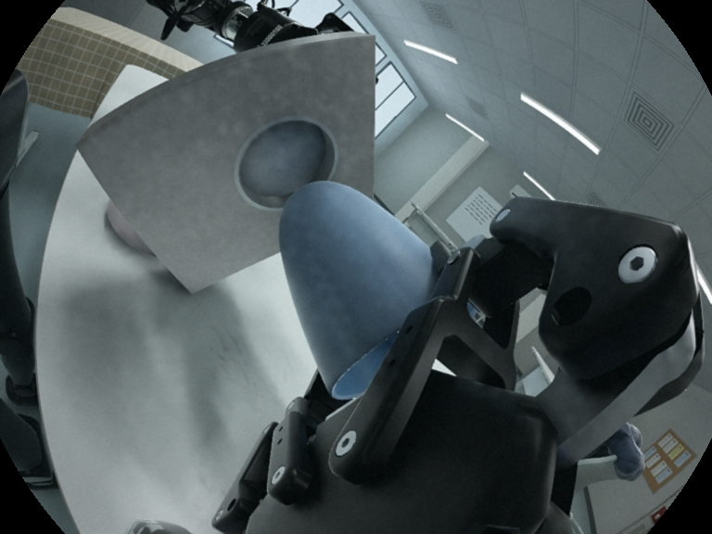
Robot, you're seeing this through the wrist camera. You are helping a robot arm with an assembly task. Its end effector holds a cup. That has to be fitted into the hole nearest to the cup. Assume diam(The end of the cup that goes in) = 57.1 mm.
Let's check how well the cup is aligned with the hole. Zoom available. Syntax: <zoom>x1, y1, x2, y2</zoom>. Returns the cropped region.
<zoom>150, 40, 510, 400</zoom>
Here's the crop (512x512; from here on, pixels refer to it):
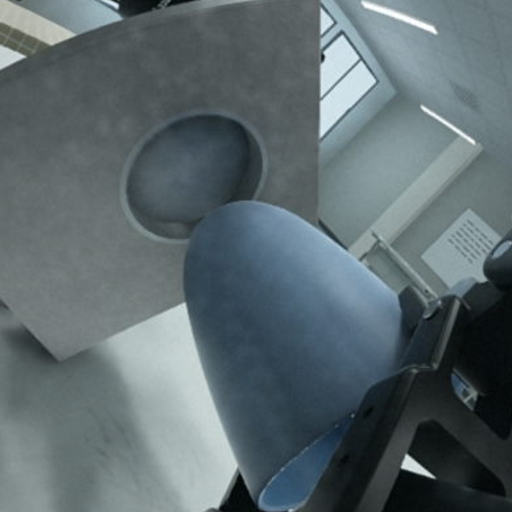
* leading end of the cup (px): (234, 245)
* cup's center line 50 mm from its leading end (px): (282, 317)
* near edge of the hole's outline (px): (162, 127)
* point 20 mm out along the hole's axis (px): (212, 205)
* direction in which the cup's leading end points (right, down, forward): [-0.46, -0.68, 0.57]
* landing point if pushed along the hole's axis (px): (224, 228)
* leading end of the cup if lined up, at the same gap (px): (207, 197)
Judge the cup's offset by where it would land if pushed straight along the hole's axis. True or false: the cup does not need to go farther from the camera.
True
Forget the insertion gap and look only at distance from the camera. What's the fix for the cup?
Move it toward the camera.
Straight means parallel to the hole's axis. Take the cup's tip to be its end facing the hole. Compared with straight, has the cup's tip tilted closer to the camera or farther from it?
Farther from the camera.
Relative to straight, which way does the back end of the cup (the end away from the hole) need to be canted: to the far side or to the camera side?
Far side
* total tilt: 5°
